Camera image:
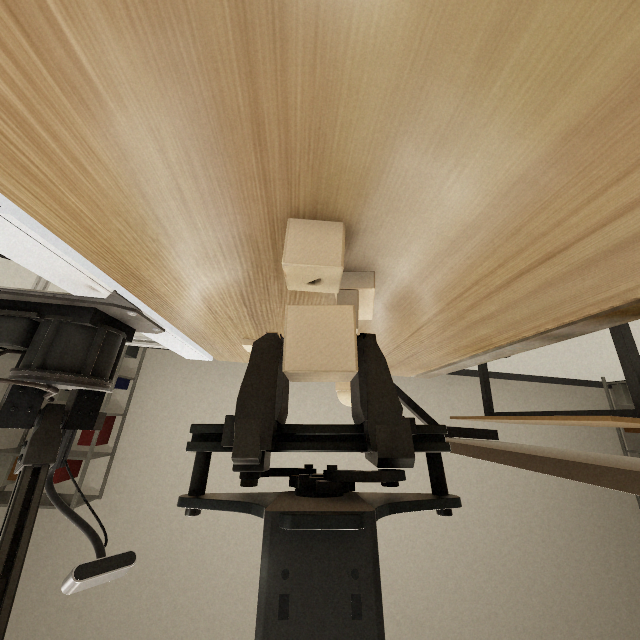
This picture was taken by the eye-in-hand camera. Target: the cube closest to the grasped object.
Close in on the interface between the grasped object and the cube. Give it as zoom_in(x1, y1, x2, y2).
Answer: zoom_in(210, 170, 430, 390)
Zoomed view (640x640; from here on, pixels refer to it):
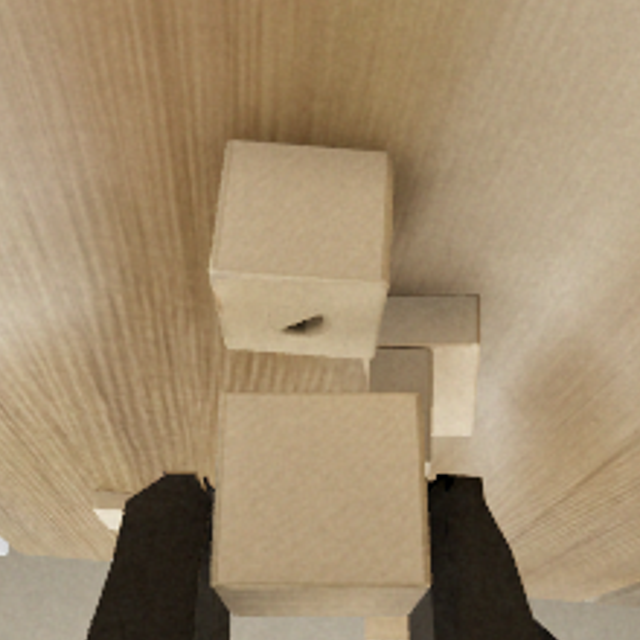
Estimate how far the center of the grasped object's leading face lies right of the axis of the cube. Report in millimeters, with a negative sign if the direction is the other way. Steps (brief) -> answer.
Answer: Leading end at (321, 426), cube at (298, 322)
Gap along the axis ≈ 23.7 mm
Pushed straight on, it lands at (330, 303)
Its miss has a component of 30.3 px right
Scale that way ≈ 5.42 px/mm
Offset = 30.3 / 5.42 = 5.6 mm
So: +5.6
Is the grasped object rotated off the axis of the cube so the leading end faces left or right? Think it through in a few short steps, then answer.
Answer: Leading end at (321, 426)
20 mm back along its center line: (322, 543)
If it were straight, that would be at (313, 543)
The difference has a component of 8.7 px right
At about 6.24 px/mm, that's 8.7 / 6.24 = 1.4 mm
Its back end leans asin(1.4 / 20) = 4° that way, so its leading end points left
So: Left
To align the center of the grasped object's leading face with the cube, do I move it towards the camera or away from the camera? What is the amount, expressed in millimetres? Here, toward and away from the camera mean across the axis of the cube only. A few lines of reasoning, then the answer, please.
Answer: Leading end at (321, 426), cube at (298, 322)
Gap along the axis ≈ 23.7 mm
Pushed straight on, it lands at (330, 303)
Its miss has a component of 21.0 px towards the camera
Scale that way ≈ 2.68 px/mm
Offset = 21.0 / 2.68 = 7.8 mm
So: Away, 7.8 mm
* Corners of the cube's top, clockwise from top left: (207, 274), (390, 287), (374, 362), (222, 351)
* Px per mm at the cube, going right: 5.3
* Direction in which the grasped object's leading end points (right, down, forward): [0.00, -0.94, 0.35]
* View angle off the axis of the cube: 62°
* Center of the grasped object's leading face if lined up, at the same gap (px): (288, 439)
